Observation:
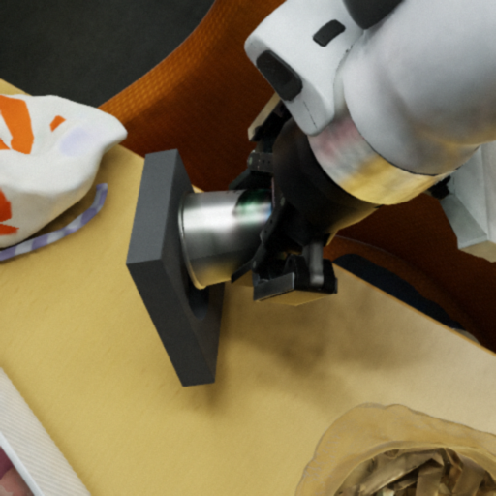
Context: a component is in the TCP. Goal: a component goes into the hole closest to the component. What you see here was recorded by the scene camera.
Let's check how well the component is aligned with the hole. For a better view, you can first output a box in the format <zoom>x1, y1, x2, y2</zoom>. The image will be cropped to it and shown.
<zoom>40, 130, 280, 370</zoom>
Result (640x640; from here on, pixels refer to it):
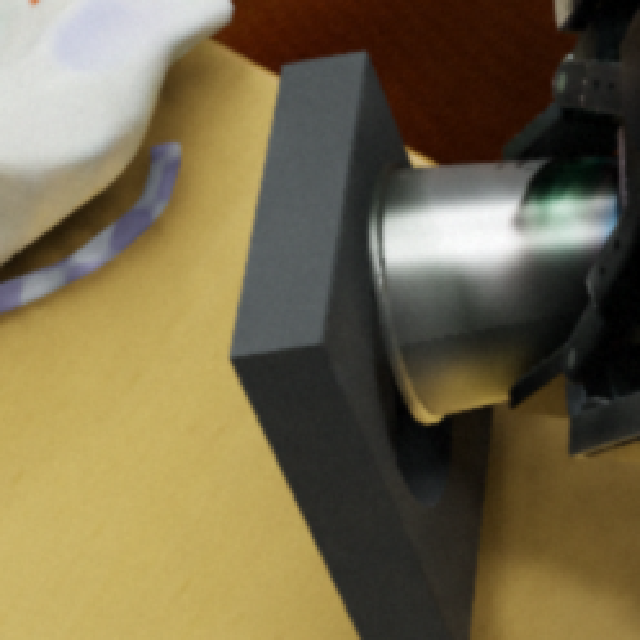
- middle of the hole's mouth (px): (412, 375)
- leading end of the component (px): (409, 294)
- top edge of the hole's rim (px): (392, 244)
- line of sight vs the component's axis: 76°
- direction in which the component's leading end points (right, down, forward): [-0.97, 0.15, 0.21]
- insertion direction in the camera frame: [-0.96, 0.15, 0.22]
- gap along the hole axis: 3.0 mm
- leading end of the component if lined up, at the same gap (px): (423, 373)
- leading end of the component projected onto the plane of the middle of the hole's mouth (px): (397, 295)
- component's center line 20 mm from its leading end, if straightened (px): (483, 282)
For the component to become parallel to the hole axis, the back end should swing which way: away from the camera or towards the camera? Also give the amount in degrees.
1° towards
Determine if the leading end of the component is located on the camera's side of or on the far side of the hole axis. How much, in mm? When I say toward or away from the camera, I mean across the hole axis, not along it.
Can't tell exactly from this view: probably between 6.0 mm to the camera's side and 5.0 mm to the far side. A closer look or another angle would help.
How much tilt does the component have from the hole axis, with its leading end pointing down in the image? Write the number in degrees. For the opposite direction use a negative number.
0
